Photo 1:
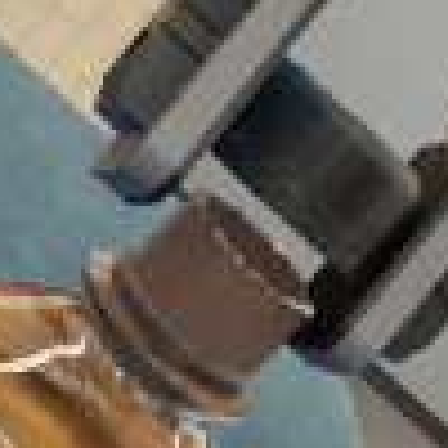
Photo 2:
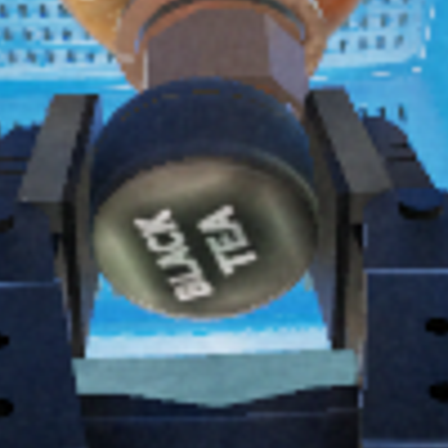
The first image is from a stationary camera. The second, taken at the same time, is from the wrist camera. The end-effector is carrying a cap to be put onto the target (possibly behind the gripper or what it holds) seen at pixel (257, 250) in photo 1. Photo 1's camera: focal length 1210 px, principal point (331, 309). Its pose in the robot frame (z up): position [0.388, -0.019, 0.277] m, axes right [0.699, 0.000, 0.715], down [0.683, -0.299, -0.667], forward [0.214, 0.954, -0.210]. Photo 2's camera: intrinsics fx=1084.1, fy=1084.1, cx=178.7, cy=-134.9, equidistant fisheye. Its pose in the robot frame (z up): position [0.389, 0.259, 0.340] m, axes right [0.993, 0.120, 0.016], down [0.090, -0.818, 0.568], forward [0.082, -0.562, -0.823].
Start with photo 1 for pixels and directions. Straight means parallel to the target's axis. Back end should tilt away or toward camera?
toward
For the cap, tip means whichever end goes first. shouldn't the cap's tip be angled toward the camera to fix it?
no
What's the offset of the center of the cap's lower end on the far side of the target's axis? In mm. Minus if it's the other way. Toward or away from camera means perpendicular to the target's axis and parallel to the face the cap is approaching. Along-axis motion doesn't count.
-1.2
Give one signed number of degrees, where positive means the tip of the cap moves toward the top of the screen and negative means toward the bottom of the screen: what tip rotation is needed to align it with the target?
3
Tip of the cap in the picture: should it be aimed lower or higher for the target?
higher
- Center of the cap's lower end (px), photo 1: (268, 205)
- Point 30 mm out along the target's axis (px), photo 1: (412, 100)
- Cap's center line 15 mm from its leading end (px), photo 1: (341, 125)
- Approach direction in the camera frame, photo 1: [-0.72, 0.67, 0.21]
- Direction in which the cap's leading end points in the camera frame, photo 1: [-0.68, 0.74, 0.02]
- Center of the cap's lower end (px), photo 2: (201, 166)
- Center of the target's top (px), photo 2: (225, 132)
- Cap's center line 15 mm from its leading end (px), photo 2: (204, 240)
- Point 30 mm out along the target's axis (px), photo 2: (237, 315)
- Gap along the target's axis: 5.8 mm
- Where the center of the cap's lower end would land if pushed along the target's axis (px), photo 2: (200, 134)
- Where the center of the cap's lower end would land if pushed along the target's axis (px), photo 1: (238, 234)
